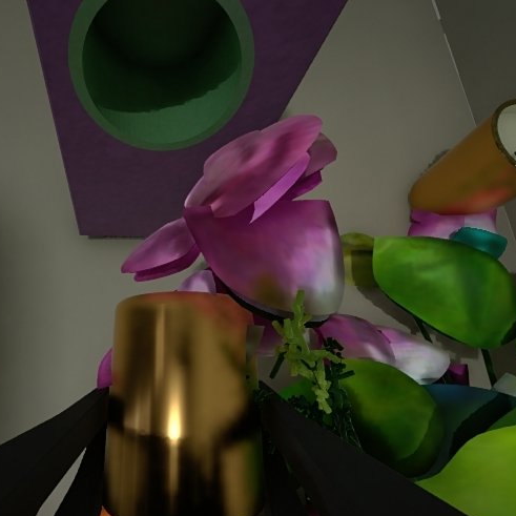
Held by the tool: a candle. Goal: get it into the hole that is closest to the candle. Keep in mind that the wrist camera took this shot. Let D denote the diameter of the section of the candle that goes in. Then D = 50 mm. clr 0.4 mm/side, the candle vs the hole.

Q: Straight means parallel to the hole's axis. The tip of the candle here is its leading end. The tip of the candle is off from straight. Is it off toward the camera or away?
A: toward
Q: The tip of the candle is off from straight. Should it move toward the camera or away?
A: away
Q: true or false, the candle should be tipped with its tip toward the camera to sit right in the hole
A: false
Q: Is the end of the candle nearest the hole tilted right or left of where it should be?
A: right
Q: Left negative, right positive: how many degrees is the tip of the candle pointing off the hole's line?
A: 6°
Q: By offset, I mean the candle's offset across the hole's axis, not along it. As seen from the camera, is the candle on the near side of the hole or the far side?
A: far
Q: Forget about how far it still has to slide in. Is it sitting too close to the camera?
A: No
